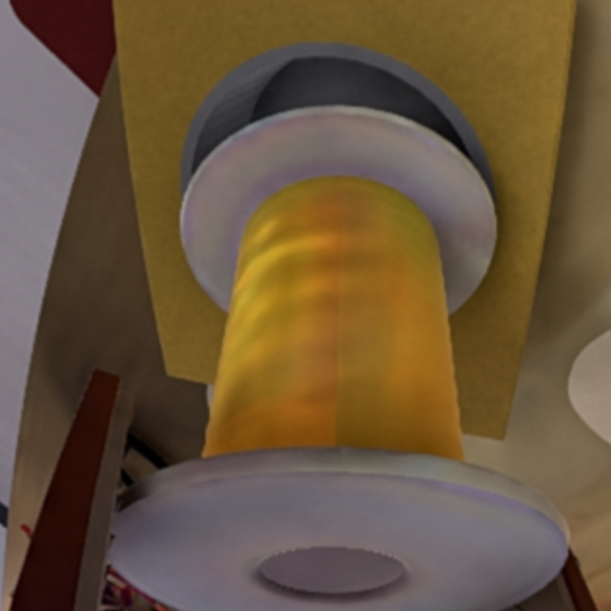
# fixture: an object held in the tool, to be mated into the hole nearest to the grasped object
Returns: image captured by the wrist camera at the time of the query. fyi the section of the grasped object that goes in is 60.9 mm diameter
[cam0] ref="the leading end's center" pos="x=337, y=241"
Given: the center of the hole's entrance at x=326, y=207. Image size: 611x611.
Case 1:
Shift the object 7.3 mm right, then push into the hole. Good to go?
Not yet. That move goes the wrong way. Tilt the object's rear end 15 deg left and 15 deg up in the image, pivoting on its leading end. Shift the object 7.3 mm left. Then guide it straight in.
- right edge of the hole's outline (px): x=481, y=224
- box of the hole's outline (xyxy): [191, 56, 481, 333]
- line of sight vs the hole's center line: 29 deg
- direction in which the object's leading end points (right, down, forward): [-0.01, -0.76, 0.65]
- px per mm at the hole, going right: 4.4
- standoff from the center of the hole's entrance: 15.4 mm
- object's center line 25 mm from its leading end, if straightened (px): x=291, y=306
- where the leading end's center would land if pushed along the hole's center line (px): x=359, y=211
